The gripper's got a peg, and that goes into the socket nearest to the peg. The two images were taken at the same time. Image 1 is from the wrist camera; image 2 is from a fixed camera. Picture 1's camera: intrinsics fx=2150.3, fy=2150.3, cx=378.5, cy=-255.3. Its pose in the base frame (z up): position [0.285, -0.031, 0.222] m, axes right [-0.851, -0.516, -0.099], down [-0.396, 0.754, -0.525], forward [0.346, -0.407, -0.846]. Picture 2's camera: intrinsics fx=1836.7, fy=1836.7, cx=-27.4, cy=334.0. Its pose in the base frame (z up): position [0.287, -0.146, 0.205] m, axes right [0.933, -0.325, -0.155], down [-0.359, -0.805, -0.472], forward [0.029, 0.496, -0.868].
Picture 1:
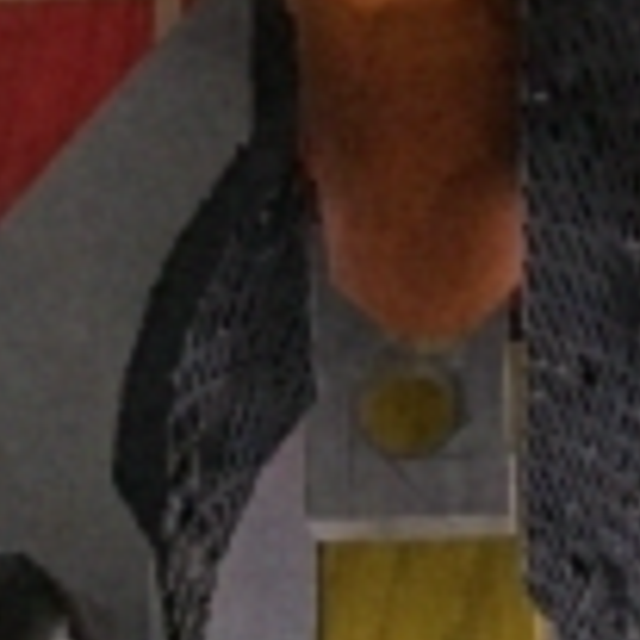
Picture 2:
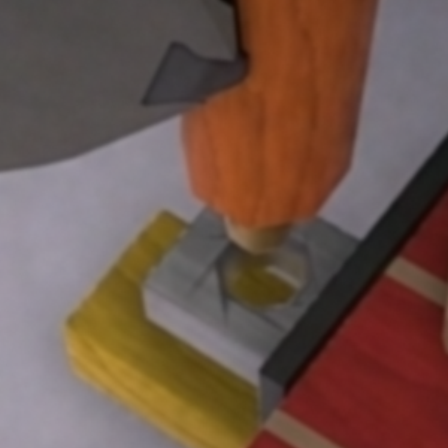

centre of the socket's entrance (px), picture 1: (406,402)
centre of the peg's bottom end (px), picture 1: (433,333)
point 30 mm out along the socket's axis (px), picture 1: (367,283)
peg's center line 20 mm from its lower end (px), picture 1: (425,217)
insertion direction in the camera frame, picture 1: [0.10, 0.52, 0.85]
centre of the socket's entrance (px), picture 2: (263,269)
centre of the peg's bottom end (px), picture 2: (258,238)
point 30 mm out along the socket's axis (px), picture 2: (257,85)
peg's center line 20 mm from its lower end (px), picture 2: (266,130)
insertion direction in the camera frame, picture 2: [0.15, 0.47, 0.87]
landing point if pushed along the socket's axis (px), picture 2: (261,302)
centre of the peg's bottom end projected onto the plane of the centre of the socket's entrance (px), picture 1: (445,376)
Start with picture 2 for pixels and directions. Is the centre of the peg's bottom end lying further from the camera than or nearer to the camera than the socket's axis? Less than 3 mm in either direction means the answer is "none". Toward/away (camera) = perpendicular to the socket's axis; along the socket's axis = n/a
nearer
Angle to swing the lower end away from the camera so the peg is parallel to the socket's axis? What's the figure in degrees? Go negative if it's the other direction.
-6
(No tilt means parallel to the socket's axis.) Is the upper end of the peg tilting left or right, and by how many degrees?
Right, 3 degrees
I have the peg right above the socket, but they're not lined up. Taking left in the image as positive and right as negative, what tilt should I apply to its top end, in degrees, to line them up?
3°
